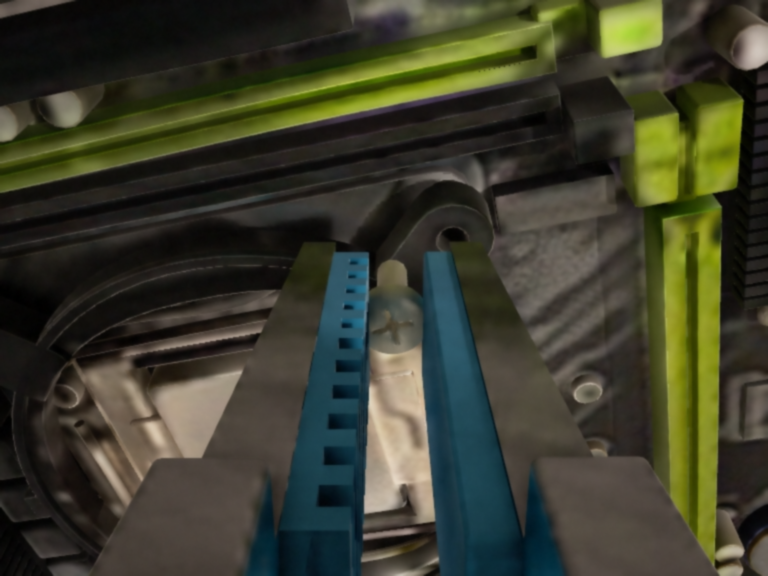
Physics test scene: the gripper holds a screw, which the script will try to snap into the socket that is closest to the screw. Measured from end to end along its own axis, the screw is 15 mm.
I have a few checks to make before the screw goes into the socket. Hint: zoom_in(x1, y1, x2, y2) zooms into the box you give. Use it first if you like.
zoom_in(300, 220, 510, 430)
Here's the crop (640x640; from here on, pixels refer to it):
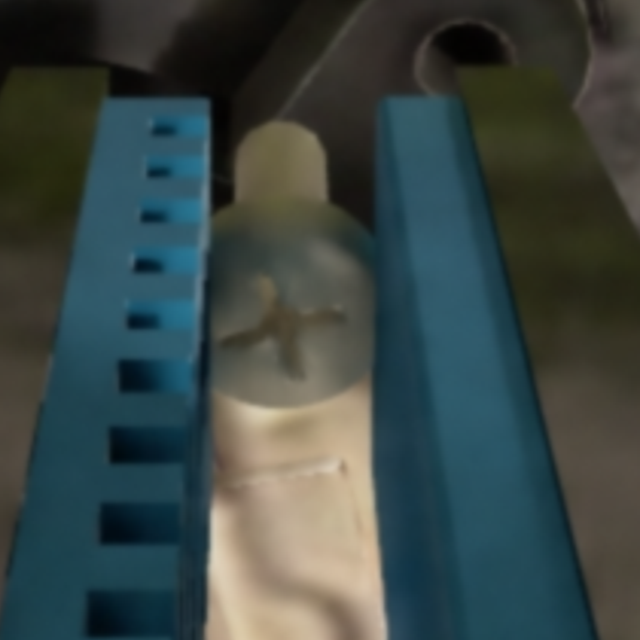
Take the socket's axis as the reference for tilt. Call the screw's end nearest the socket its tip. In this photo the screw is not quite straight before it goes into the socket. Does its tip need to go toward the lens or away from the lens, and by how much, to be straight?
Toward the lens, 8°
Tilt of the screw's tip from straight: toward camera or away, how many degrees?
Away, 8°
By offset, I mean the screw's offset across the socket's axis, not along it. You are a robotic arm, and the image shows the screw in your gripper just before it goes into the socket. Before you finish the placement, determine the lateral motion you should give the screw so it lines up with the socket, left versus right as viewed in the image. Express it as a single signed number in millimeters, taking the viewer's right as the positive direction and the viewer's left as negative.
+8.6 mm
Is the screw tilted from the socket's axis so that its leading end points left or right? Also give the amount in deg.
left, 1°
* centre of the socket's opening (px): [465, 63]
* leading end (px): [280, 158]
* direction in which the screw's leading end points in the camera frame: [0.01, -0.44, 0.90]
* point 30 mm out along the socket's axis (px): [527, 493]
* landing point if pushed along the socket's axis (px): [279, 66]
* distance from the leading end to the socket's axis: 8.6 mm
